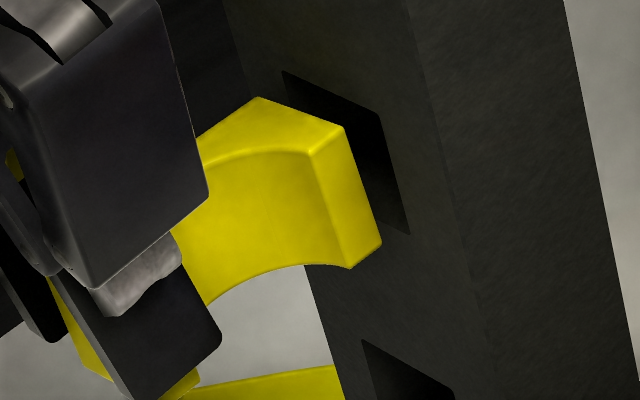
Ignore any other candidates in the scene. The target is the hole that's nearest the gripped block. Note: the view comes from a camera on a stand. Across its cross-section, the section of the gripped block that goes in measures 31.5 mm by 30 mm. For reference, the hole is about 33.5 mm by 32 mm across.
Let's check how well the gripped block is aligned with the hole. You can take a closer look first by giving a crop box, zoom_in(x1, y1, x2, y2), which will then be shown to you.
zoom_in(140, 0, 490, 350)
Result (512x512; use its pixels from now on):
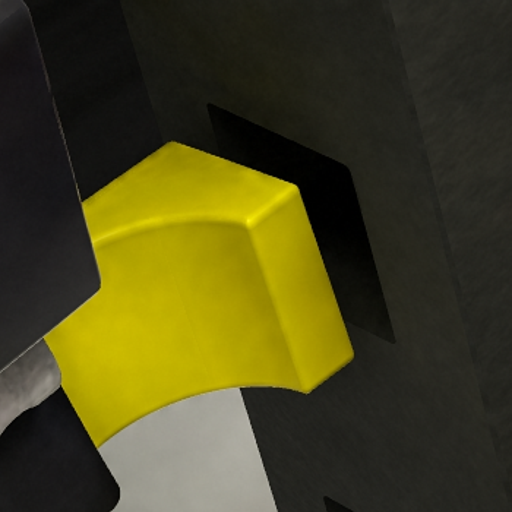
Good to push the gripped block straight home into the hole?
Not yet. Roll the gripped block 5° clockwise, as seen from its back end. Then guide it straight in.
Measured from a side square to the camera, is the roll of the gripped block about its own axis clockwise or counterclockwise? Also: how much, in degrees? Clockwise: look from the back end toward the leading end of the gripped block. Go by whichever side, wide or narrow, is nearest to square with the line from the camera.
Clockwise, 35°
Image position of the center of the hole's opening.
(299, 223)
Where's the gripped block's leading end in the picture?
(264, 247)
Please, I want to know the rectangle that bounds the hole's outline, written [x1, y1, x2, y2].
[201, 96, 398, 351]
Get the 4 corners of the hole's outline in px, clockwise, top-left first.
(201, 96), (349, 167), (398, 351), (254, 275)
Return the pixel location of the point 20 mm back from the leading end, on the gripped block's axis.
(160, 324)
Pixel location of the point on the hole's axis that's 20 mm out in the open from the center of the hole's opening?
(196, 300)
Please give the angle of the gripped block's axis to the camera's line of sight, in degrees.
64°
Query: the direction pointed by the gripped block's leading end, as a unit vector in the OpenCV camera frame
[0.73, -0.54, 0.43]
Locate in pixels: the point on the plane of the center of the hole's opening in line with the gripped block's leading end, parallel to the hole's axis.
(297, 223)
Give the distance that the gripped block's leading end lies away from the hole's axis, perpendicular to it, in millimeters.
0.5 mm
